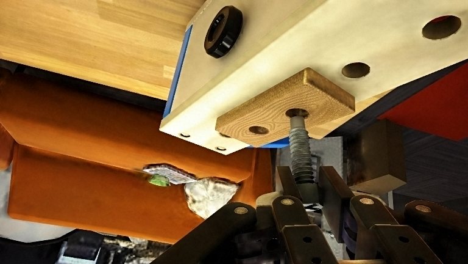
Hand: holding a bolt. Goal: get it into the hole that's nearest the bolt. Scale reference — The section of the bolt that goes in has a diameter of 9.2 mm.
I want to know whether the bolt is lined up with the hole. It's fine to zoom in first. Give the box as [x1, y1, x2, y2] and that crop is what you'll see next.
[240, 80, 340, 180]
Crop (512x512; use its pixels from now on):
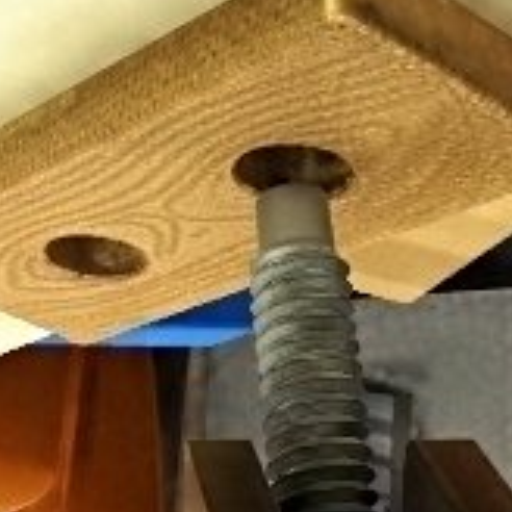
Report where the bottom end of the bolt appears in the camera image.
(291, 198)
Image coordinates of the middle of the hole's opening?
(292, 174)
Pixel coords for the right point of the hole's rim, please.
(350, 177)
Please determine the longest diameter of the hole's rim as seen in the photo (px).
115
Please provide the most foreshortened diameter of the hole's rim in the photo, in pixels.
54
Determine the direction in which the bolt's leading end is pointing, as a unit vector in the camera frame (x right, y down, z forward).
[0.00, -0.89, 0.46]
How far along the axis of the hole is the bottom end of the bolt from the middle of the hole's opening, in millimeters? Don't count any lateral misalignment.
3.7 mm
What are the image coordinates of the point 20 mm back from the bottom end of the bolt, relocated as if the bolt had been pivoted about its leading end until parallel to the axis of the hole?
(280, 359)
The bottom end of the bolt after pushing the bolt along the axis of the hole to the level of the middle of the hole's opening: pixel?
(292, 171)
